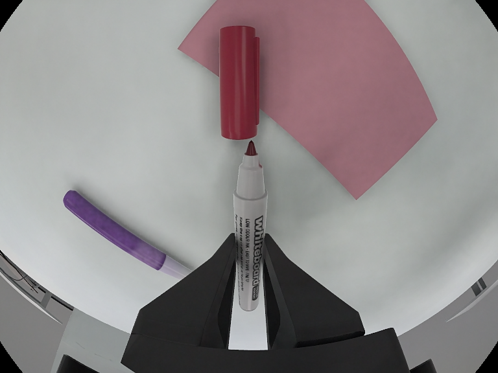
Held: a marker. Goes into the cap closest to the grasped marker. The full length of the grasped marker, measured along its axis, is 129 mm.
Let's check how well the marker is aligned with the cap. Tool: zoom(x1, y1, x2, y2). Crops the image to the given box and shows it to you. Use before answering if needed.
zoom(220, 100, 320, 200)
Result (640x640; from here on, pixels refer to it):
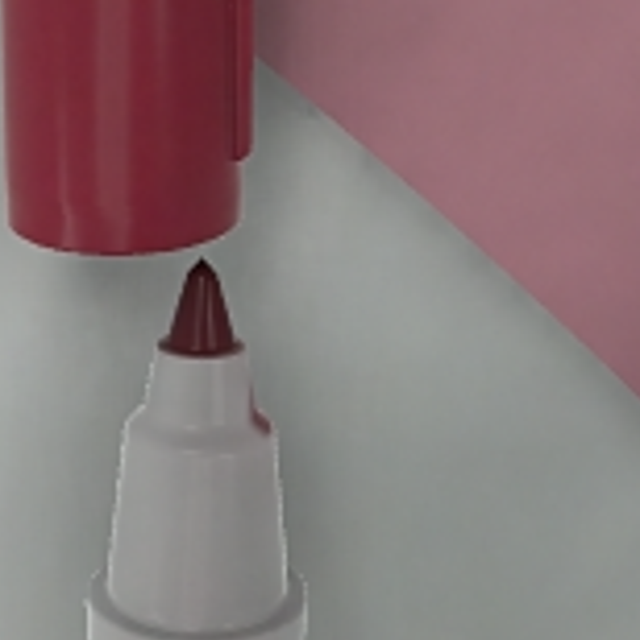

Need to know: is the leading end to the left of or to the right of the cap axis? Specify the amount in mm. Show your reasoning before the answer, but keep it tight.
Leading end at [202, 257], cap at [124, 216]
Gap along the axis ≈ 2.5 mm
Pushed straight in, it lands at [202, 222]
Its miss has a component of 77.9 px to the right
Scale that way ≈ 15.19 px/mm
Offset = 77.9 / 15.19 = 5.1 mm
Answer: 5.1 mm right

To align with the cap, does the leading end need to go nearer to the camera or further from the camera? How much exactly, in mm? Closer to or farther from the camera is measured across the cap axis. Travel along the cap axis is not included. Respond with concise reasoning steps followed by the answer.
Leading end at [202, 257], cap at [124, 216]
Gap along the axis ≈ 2.5 mm
Pushed straight in, it lands at [202, 222]
Its miss has a component of 6.3 px nearer to the camera
Scale that way ≈ 4.83 px/mm
Offset = 6.3 / 4.83 = 1.3 mm
Answer: 1.3 mm further
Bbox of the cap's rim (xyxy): [21, 186, 227, 252]
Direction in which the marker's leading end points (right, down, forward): [0.01, -0.89, -0.46]
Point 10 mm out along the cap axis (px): [127, 351]
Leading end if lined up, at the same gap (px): [125, 251]
